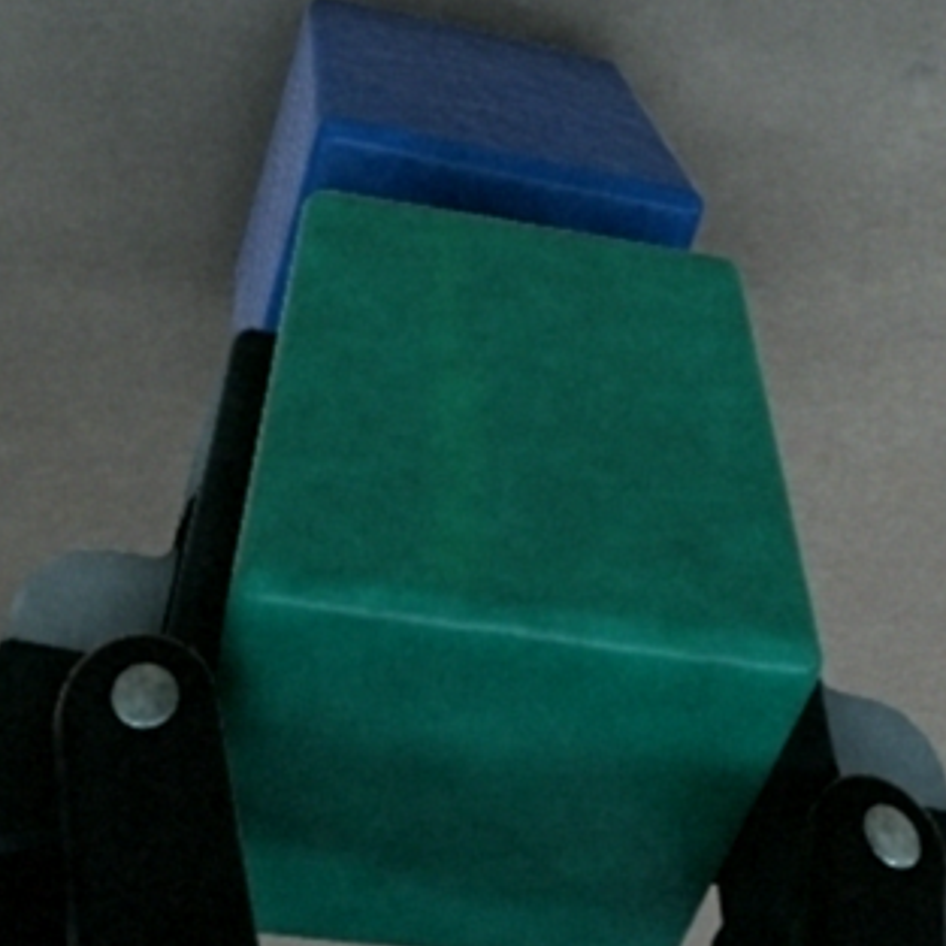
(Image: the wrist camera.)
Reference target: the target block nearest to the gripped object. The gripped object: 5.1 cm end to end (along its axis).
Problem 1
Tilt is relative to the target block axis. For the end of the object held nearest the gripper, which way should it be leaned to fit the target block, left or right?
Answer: right
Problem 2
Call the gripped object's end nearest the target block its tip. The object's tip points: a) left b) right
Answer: b
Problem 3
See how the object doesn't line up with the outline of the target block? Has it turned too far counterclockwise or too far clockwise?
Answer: counterclockwise
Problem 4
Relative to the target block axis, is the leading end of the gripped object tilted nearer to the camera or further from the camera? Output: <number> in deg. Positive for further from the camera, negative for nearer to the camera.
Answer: -11
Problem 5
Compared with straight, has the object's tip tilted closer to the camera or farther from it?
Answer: Closer to the camera.
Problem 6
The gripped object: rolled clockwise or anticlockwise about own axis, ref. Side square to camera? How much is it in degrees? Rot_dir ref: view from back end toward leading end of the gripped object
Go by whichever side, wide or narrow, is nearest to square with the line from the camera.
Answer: 12° clockwise
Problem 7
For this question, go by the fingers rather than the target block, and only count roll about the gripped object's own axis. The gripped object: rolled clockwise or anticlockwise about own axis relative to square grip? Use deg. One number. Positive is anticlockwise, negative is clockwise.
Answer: 6
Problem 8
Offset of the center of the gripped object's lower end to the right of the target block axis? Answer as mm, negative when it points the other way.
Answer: 0.5
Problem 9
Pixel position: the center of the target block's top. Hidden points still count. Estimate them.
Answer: (469, 338)
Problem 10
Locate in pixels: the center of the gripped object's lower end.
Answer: (483, 376)
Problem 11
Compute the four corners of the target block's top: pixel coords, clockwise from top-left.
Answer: (323, 123), (711, 202), (598, 528), (225, 476)
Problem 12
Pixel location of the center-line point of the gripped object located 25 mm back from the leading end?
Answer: (480, 557)
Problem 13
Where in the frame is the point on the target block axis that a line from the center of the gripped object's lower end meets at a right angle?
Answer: (479, 379)
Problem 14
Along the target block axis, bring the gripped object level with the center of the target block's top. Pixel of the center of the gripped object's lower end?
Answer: (473, 335)
